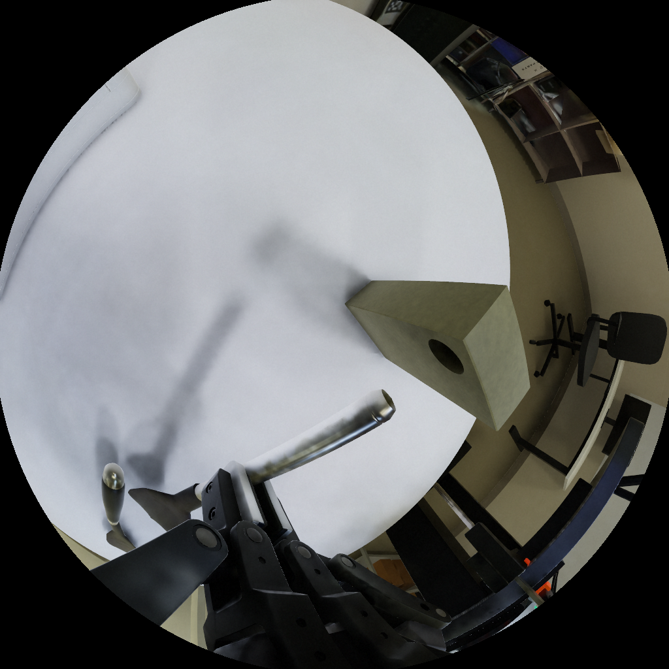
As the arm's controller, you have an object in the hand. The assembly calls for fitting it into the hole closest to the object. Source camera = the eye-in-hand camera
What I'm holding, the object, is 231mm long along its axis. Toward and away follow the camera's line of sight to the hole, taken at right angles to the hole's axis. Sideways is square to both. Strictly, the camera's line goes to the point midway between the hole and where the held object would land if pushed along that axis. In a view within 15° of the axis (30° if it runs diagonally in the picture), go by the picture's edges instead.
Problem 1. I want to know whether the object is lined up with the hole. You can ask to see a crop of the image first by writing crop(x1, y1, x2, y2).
crop(270, 290, 490, 510)
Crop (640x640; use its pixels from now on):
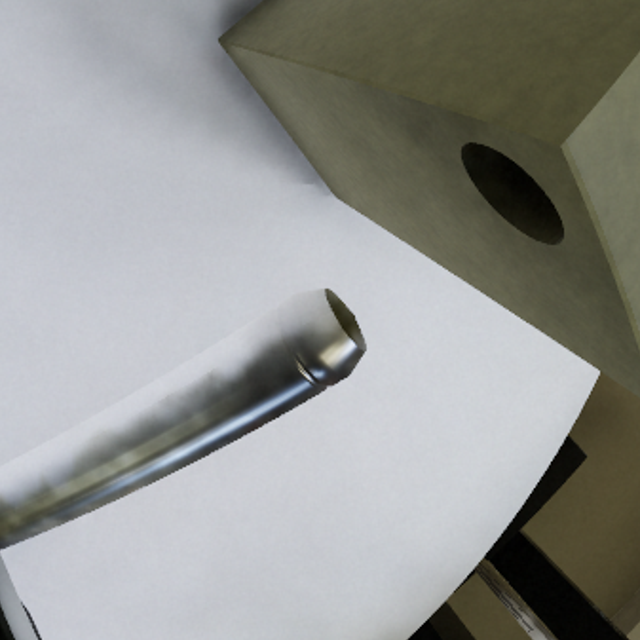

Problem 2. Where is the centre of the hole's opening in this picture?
x=511, y=194

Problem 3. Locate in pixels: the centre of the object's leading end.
x=353, y=313

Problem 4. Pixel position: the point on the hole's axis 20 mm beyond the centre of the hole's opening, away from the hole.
x=383, y=321

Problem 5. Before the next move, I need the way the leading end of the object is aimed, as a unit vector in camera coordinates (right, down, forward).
[0.77, -0.61, -0.18]

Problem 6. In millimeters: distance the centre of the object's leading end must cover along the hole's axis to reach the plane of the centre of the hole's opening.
22 mm

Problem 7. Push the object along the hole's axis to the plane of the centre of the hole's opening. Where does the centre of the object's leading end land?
x=494, y=175

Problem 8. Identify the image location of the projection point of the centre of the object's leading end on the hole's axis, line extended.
x=371, y=333

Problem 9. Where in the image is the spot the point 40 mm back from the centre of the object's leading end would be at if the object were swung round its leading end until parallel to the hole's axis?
x=74, y=538

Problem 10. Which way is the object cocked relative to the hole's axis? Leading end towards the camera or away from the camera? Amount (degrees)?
Towards, 12 degrees

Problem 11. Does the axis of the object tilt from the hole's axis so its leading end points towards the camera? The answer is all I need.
Yes

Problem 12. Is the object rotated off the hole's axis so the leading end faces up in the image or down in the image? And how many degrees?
Down, 8 degrees
